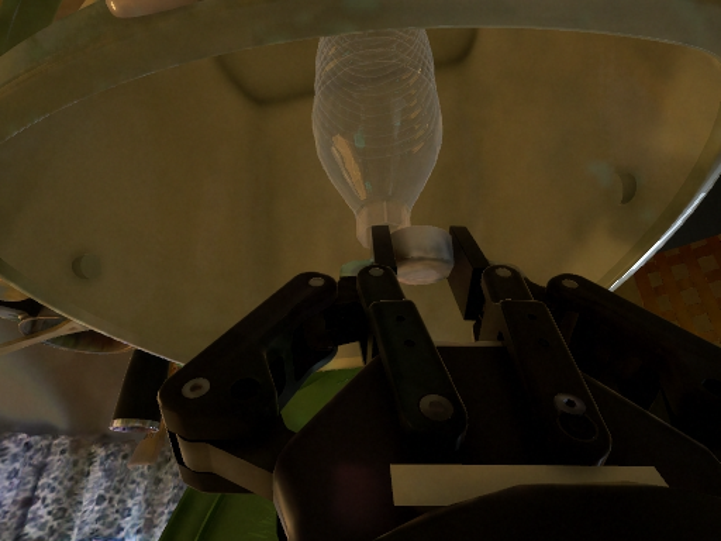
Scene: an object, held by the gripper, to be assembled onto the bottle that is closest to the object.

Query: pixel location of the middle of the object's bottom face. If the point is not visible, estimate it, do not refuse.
[417, 241]

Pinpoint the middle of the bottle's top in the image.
[384, 237]

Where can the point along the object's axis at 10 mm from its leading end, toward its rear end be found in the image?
[419, 263]

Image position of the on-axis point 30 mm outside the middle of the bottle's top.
[387, 302]

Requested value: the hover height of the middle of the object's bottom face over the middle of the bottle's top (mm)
4

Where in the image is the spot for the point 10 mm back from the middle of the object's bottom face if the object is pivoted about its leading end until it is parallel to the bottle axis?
[419, 262]

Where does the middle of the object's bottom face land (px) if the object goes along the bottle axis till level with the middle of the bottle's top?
[416, 234]

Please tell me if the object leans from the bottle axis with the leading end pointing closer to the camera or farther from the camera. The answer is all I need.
closer

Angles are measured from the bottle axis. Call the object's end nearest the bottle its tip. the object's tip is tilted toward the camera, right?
yes
